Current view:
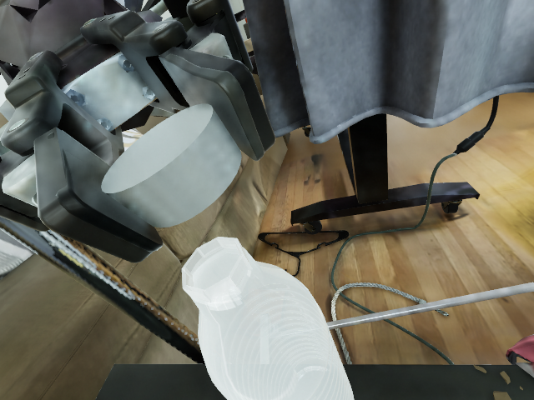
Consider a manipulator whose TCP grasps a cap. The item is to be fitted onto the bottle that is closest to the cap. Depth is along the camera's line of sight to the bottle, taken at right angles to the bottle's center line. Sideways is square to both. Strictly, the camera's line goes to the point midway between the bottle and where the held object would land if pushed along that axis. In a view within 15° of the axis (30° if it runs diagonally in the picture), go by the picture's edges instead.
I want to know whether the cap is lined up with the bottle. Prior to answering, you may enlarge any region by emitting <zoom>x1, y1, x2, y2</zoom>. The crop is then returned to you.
<zoom>10, 50, 300, 340</zoom>
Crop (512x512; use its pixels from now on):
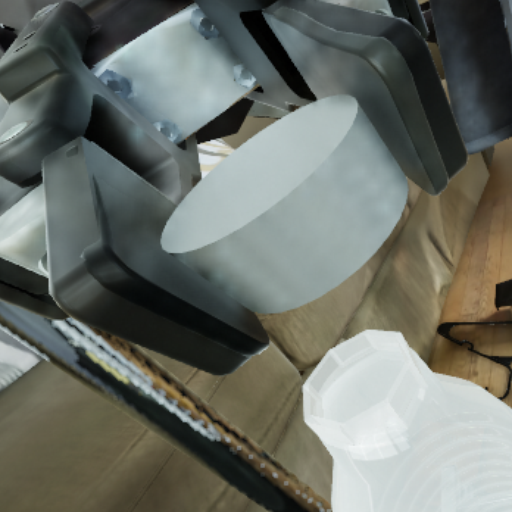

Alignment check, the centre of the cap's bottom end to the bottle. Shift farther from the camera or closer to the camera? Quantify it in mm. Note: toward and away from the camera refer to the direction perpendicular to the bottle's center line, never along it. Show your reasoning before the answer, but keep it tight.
Bottom at (320, 228), bottle at (355, 373)
Gap along the axis ≈ 32.6 mm
Pushed straight on, it lands at (407, 365)
Its miss has a component of 24.5 px closer to the camera
Scale that way ≈ 3.37 px/mm
Offset = 24.5 / 3.37 = 7.3 mm
=> Farther, 7.3 mm

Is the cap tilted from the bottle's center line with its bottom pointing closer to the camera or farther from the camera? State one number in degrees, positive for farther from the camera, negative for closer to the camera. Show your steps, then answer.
If it were straight, the cap would be seen about 70° from end-on
It's seen about 65° from end-on
Its rear end leans 70 - 65 = 5° closer to the camera, so its bottom points farther from the camera
=> 5
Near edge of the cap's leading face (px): (359, 268)
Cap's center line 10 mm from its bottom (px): (271, 176)
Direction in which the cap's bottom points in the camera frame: [0.42, 0.62, 0.66]
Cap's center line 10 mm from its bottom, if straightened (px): (282, 167)
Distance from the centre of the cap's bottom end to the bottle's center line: 11.5 mm
